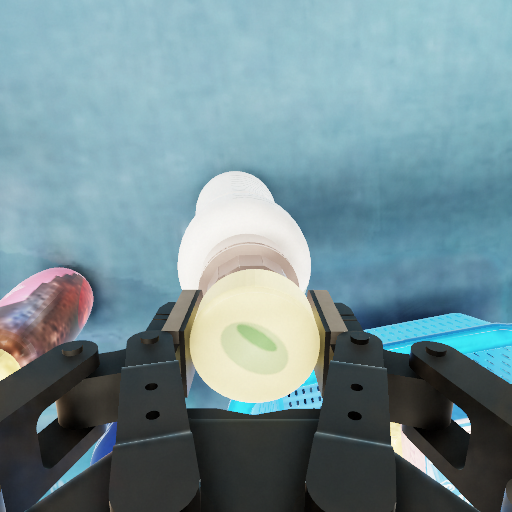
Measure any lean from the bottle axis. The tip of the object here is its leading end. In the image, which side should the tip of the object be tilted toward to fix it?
Left

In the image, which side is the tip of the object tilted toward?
Right

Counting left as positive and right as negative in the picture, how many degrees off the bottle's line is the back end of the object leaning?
4°
